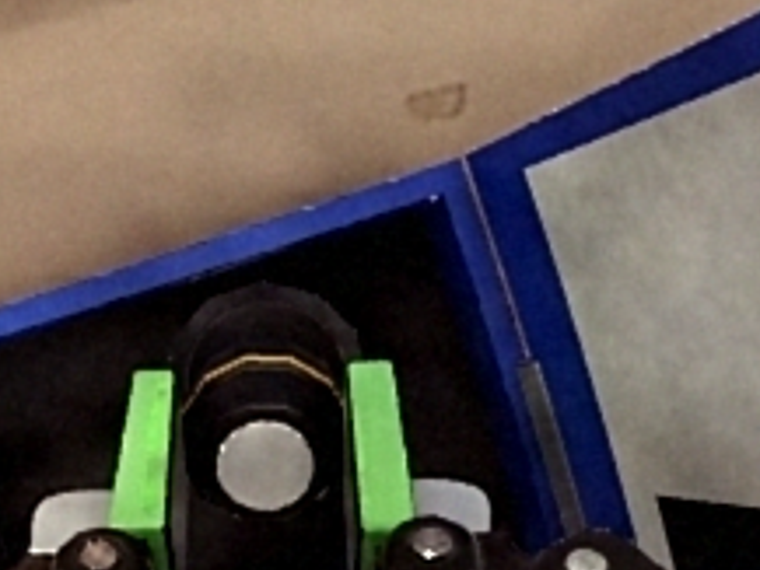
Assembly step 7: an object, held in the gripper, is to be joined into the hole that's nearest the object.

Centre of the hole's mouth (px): (266, 384)
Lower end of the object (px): (265, 413)
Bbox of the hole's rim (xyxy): [183, 301, 349, 465]
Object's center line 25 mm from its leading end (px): (265, 467)
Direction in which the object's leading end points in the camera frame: [0.01, -0.11, 0.99]
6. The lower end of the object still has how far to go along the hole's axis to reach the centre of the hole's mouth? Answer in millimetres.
Unclear when looking along the axis: probably 0 to 17 mm. A side view would help.
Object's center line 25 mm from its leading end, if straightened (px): (262, 435)
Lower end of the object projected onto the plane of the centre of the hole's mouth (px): (266, 406)
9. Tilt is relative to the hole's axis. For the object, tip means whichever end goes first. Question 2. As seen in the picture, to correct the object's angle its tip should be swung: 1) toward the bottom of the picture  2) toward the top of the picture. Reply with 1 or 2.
1
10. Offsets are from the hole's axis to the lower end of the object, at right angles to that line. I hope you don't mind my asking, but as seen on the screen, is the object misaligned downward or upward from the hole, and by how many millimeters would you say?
Downward, 4.3 mm
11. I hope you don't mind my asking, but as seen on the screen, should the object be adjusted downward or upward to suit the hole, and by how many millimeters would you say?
Upward, 4.3 mm
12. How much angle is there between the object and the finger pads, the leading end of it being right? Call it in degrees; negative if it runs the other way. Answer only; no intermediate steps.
0
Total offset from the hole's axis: 4.3 mm
